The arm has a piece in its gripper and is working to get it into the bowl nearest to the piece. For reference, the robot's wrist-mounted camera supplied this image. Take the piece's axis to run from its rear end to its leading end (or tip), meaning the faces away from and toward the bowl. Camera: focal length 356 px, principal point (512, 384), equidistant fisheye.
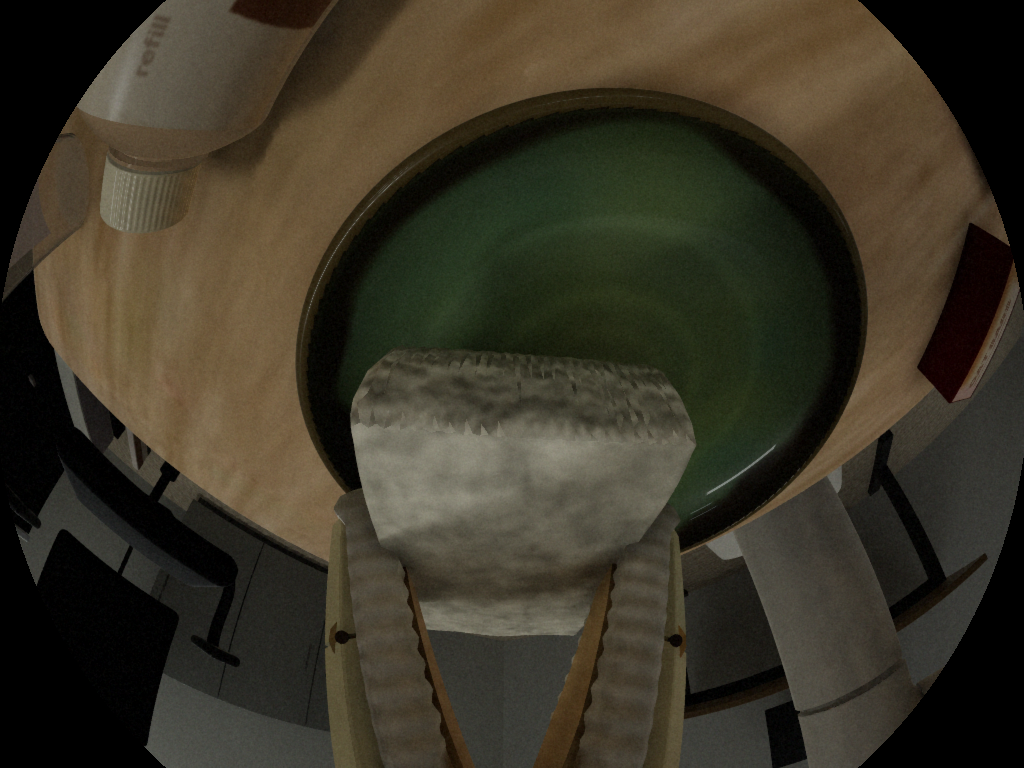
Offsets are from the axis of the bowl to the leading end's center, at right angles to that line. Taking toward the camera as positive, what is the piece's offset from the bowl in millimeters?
-5.1 mm
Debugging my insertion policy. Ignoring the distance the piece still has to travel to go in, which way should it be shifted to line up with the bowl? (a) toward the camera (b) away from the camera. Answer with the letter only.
a
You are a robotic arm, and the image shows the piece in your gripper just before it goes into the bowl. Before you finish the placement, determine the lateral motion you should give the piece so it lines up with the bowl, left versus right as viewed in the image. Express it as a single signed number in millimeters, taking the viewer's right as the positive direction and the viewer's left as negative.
+36.0 mm
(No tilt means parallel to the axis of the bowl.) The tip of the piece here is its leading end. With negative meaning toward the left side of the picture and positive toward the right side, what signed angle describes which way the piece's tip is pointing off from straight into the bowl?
-2°
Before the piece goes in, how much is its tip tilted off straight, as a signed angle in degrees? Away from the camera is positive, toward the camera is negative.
+6°
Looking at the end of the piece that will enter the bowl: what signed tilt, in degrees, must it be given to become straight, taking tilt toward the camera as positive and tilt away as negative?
6°
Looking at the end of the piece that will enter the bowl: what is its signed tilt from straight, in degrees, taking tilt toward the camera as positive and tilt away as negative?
-6°
